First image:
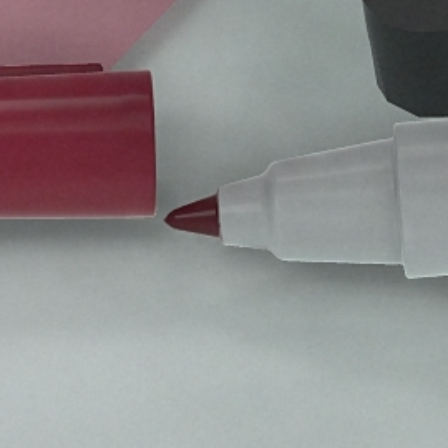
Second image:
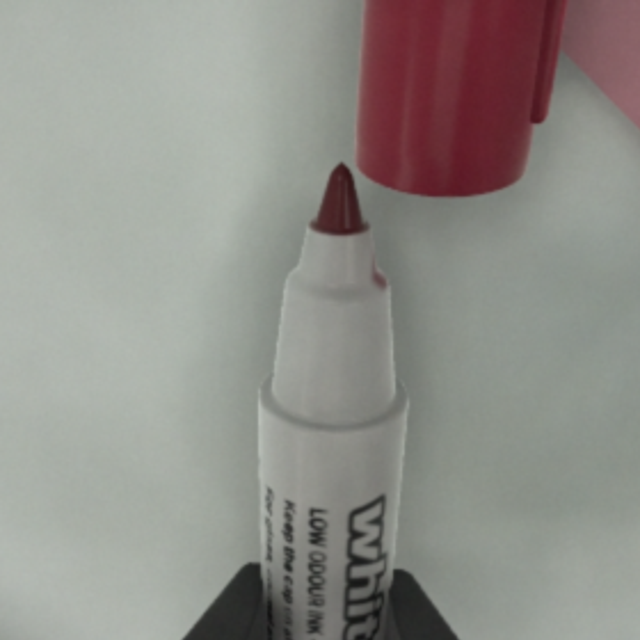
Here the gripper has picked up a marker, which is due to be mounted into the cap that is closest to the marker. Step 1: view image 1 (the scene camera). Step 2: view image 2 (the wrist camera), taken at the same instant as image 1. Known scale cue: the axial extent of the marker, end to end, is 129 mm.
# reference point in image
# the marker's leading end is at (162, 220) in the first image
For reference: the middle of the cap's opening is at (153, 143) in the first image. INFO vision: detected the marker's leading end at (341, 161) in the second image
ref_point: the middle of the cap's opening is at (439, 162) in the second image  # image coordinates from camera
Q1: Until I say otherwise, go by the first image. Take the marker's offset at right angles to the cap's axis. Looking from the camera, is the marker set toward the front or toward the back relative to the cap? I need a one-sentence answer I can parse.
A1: It is set toward the front.
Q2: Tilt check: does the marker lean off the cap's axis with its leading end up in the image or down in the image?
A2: down
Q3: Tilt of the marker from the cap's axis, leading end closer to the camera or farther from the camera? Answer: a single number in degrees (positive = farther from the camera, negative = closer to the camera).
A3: 5
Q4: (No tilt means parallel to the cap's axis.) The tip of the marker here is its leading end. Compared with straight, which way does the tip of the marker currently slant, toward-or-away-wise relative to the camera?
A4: Away from the camera
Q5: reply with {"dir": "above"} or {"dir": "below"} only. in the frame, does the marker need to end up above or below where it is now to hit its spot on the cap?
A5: {"dir": "above"}
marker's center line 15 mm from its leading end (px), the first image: (304, 208)
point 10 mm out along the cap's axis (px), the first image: (247, 140)
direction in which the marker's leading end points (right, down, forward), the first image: [-1.00, 0.08, 0.04]
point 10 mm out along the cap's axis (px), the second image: (429, 261)
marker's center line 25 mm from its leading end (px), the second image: (332, 390)
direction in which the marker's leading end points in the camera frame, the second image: [0.00, -0.85, -0.53]
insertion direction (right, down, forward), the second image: [-0.02, -0.79, -0.61]
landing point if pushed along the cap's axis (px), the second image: (342, 154)
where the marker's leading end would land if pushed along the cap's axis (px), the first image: (156, 220)
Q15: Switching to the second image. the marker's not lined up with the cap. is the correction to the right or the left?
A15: to the right
